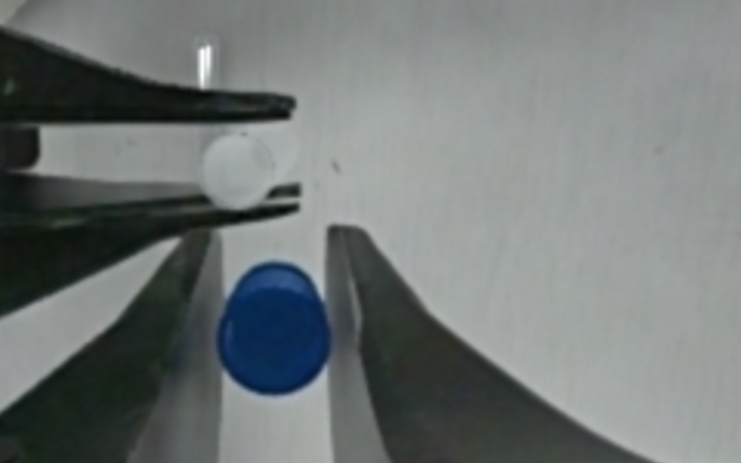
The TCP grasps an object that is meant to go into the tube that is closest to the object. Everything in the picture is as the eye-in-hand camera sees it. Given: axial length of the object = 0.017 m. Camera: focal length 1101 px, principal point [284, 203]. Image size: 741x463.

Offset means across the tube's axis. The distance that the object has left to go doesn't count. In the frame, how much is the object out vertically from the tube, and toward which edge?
13.7 mm, toward the bottom edge
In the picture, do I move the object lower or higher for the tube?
Move it higher in the picture.
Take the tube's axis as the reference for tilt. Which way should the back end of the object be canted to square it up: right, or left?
It should be canted left.
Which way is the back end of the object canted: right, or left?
It's canted right.
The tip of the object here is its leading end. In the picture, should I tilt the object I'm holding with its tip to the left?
No
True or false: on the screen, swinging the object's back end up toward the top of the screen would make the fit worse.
False
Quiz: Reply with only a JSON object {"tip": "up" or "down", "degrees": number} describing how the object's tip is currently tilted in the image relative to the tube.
{"tip": "up", "degrees": 6}
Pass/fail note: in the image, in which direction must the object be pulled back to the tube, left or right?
Left
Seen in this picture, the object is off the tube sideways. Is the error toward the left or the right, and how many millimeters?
Toward the right, 9.1 mm
